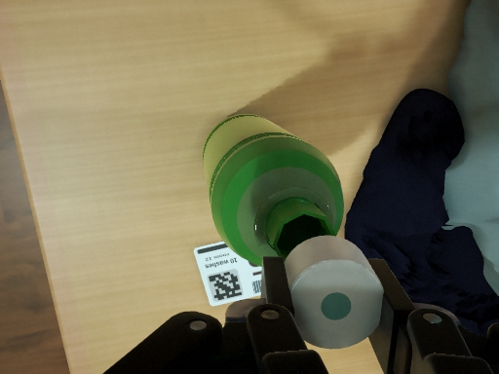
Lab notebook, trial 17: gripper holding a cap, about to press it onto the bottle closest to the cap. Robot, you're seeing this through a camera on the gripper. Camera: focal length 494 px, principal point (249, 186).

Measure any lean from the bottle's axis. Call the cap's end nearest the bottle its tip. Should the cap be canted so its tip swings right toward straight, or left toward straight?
Left

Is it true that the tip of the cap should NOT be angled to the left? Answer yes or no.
no

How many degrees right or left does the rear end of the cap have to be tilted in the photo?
6° right.

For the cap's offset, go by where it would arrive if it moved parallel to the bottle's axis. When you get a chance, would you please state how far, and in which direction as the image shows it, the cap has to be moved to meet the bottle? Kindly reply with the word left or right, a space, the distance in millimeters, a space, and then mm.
left 1.9 mm

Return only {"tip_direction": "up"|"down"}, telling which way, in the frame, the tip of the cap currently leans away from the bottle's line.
{"tip_direction": "up"}

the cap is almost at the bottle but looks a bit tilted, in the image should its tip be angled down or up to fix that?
its tip should be angled down.

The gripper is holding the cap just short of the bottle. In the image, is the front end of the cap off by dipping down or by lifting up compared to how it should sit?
up

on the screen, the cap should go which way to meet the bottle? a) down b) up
b

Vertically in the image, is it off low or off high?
Low
